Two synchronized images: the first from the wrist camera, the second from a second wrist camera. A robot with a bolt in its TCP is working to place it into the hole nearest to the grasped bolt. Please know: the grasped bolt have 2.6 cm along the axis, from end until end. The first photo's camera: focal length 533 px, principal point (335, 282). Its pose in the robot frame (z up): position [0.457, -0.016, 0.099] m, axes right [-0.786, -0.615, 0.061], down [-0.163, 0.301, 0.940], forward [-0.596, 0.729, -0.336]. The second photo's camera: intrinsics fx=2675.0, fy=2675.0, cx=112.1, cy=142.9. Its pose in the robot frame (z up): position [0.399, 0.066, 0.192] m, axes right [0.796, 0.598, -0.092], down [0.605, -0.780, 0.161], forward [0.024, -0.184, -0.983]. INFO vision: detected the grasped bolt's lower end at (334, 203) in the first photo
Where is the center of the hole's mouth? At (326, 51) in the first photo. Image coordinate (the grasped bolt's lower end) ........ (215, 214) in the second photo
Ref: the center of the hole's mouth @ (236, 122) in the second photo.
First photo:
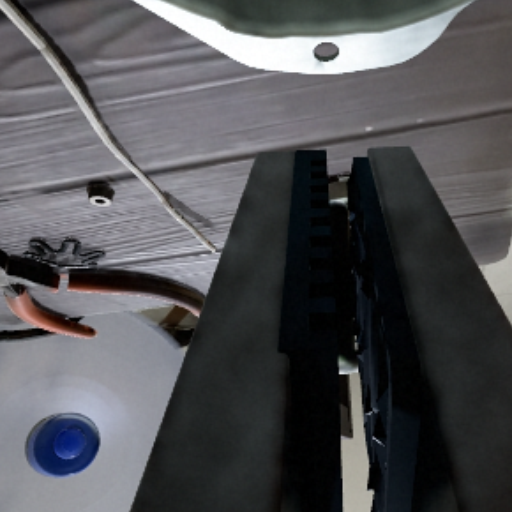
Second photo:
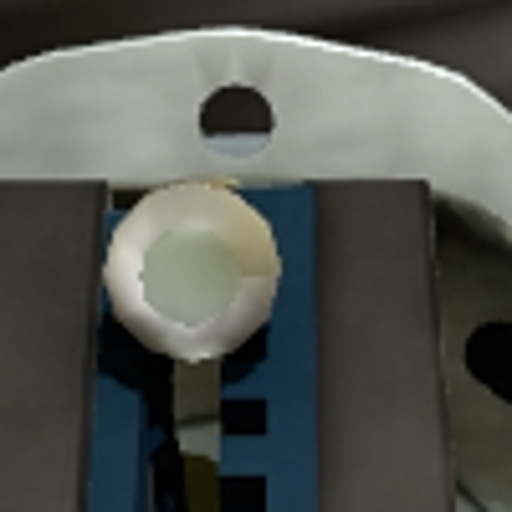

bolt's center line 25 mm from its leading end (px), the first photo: (342, 365)
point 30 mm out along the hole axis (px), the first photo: (336, 204)
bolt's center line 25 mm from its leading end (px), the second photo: (191, 272)
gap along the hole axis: 29.9 mm
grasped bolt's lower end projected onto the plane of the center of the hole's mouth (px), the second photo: (241, 123)
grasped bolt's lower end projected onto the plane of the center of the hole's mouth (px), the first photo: (324, 51)
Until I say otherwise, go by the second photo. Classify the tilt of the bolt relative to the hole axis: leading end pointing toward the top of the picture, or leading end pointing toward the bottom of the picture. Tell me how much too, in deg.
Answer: down, 5 degrees
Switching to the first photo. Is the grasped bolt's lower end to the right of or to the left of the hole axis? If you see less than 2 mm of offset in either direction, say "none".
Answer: none
